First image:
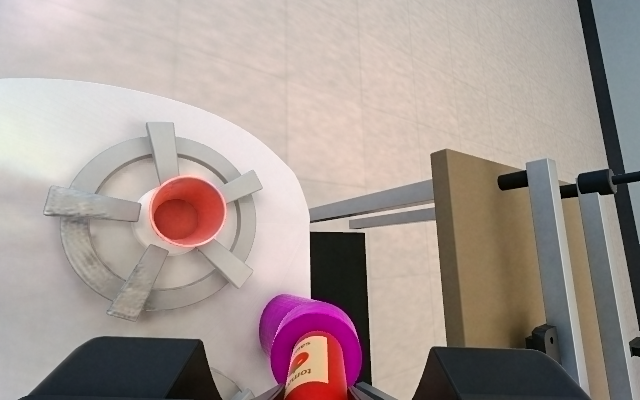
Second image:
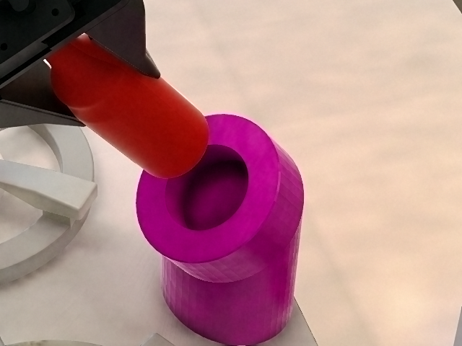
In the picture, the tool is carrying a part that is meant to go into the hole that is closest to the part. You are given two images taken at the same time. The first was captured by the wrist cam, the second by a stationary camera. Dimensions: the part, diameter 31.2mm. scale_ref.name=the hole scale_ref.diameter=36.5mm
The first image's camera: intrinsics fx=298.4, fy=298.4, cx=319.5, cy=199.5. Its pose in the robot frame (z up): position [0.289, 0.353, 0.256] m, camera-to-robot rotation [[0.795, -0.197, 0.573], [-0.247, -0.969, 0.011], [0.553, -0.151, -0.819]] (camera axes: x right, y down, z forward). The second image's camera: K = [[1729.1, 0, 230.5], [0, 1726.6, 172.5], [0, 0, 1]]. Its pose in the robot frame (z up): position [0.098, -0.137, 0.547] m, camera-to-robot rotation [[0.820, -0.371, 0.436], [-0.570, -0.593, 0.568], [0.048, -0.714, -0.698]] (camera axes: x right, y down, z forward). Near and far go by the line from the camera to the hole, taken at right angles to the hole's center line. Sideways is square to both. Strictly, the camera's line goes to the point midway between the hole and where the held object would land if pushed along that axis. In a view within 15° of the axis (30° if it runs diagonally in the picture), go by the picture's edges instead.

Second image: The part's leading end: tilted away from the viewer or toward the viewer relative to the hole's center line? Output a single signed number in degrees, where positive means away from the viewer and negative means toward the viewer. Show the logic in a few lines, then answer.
If it were straight, the part would be seen about 37° from end-on
It's seen about 37° from end-on
Its back end leans 37 - 37 = 0°
Answer: 0

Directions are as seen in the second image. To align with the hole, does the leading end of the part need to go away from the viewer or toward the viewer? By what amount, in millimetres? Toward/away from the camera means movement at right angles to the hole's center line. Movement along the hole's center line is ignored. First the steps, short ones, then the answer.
The second image: leading end at (174, 142), hole at (206, 187)
The first image: leading end at (317, 354), hole at (316, 358)
Let g be the gap along the axis, d the offset away from the second image's camera, and s the offset downward in the second image
s ≈ -5.3 mm
In the second image it looks 20.3 mm out along the axis: 0.57 g + 0.82 d + 0.01 s = 20.3
In the first image it looks -2.2 mm out along the axis: 0.46 g - 0.83 d + 0.31 s = -2.2
Solving: g = 19.3 mm, d = 11.4 mm
Answer: toward, 11.4 mm

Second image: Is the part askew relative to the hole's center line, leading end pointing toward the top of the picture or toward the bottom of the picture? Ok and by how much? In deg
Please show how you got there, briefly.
Leading end at (174, 142)
50 mm back along its center line: (110, 90)
If it were straight, that would be at (112, 88)
The difference has a component of 1.7 px toward the bottom of the picture
At about 2.75 px/mm, that's 1.7 / 2.75 = 0.6 mm
Its back end leans asin(0.6 / 50) = 1° that way, so its leading end points toward the top of the picture
Answer: up, 1 deg

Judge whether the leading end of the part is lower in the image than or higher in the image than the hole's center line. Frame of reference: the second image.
higher
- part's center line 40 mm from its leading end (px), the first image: (316, 396)
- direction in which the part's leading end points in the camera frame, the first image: [0.01, 0.01, 1.00]
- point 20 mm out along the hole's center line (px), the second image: (183, 167)
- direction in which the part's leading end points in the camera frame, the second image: [0.44, 0.37, 0.82]
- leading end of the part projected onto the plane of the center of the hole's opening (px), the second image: (197, 161)
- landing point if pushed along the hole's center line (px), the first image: (317, 340)
